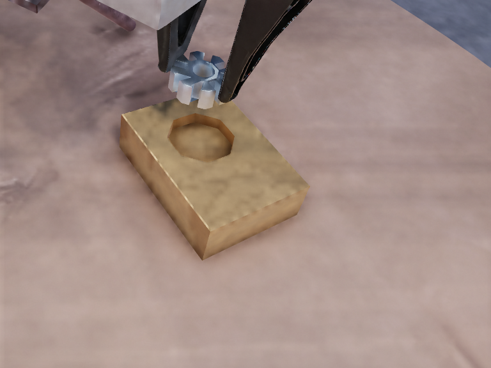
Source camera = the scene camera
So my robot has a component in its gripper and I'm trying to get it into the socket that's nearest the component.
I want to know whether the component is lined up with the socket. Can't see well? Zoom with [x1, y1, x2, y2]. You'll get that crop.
[110, 30, 280, 200]
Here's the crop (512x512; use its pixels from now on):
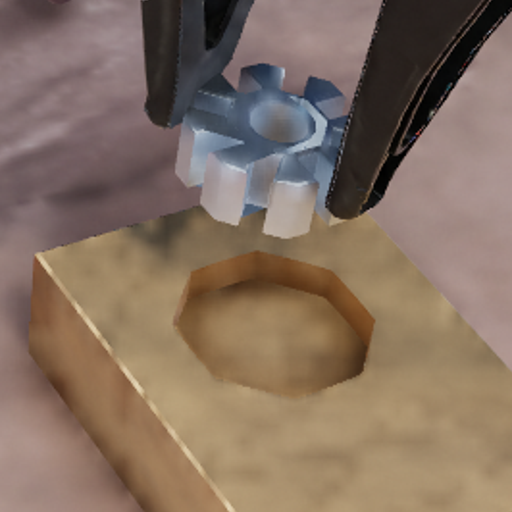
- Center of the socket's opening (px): (275, 321)
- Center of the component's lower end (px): (268, 176)
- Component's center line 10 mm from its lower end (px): (277, 130)
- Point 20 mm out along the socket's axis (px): (293, 239)
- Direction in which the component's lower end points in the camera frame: [-0.22, 0.64, 0.73]
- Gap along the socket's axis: 25.4 mm
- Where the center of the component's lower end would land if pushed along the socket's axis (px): (248, 282)
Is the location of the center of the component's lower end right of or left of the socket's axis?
Left
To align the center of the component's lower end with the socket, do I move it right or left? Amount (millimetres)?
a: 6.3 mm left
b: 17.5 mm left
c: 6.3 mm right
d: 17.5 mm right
c
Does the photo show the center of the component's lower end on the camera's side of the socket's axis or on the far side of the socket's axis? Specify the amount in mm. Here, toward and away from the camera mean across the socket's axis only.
Far side, 8.8 mm
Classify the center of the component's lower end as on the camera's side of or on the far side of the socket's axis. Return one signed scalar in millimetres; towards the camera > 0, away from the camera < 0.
-8.8
